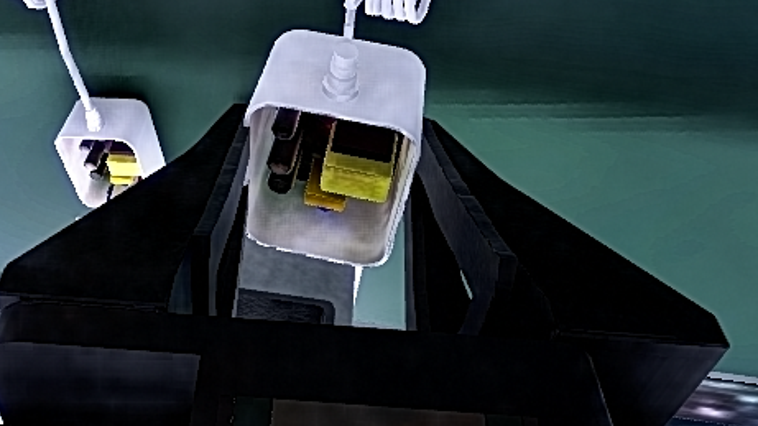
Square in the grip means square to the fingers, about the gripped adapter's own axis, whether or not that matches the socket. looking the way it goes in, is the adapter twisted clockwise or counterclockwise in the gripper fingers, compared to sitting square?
clockwise

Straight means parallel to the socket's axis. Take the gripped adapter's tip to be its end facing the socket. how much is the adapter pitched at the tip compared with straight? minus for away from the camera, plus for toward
-2°

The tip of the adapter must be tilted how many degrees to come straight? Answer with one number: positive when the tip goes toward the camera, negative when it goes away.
+2°

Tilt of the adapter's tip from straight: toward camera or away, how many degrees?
Away, 2°

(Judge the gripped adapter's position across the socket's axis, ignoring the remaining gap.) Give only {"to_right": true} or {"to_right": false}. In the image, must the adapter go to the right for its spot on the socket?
{"to_right": false}

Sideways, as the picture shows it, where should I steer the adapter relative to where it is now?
Further left

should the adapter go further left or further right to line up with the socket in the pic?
further left

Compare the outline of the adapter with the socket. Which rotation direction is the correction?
Counterclockwise

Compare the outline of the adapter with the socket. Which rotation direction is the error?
Clockwise

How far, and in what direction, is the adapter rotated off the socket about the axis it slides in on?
5 degrees clockwise
